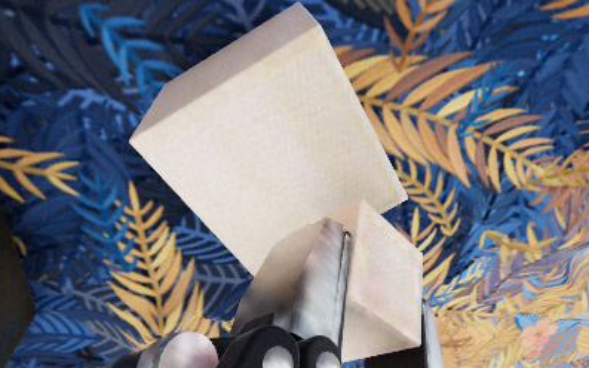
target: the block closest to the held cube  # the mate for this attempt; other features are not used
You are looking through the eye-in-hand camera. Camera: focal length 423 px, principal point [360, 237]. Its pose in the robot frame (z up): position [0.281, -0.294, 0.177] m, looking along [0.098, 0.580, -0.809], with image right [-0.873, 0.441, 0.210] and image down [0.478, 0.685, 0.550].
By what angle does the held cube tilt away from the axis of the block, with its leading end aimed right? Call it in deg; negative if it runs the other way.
21
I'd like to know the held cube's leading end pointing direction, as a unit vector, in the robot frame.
[-0.41, -0.14, -0.90]
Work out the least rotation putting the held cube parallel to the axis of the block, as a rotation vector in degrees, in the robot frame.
[8, -24, 0]
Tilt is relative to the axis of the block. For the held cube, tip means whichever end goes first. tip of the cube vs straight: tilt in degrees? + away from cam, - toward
-16°
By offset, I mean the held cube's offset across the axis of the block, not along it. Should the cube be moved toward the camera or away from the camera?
toward the camera
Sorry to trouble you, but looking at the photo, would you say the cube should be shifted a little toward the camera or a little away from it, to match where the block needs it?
toward
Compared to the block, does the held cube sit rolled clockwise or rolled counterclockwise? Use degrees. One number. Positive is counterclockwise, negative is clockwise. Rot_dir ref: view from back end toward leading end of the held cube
14
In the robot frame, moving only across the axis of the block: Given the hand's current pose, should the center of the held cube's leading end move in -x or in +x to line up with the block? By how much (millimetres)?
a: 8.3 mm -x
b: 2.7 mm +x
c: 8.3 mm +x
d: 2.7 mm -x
c
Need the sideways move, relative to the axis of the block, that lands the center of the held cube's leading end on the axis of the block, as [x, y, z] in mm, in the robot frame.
[8.3, -24.0, 0.0]
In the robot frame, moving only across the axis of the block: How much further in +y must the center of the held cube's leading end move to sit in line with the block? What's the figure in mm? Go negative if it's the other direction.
-24.0
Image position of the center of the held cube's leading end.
[354, 243]
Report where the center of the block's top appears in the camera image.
[284, 173]
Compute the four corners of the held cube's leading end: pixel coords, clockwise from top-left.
[285, 233], [361, 196], [423, 253], [349, 279]
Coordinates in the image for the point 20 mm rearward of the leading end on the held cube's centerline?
[346, 302]
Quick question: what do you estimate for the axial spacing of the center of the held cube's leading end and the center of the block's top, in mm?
15.5 mm
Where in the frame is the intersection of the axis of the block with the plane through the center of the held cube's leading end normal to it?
[287, 198]
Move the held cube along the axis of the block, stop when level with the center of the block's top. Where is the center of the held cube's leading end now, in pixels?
[345, 217]
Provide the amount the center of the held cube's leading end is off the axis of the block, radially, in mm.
25.4 mm
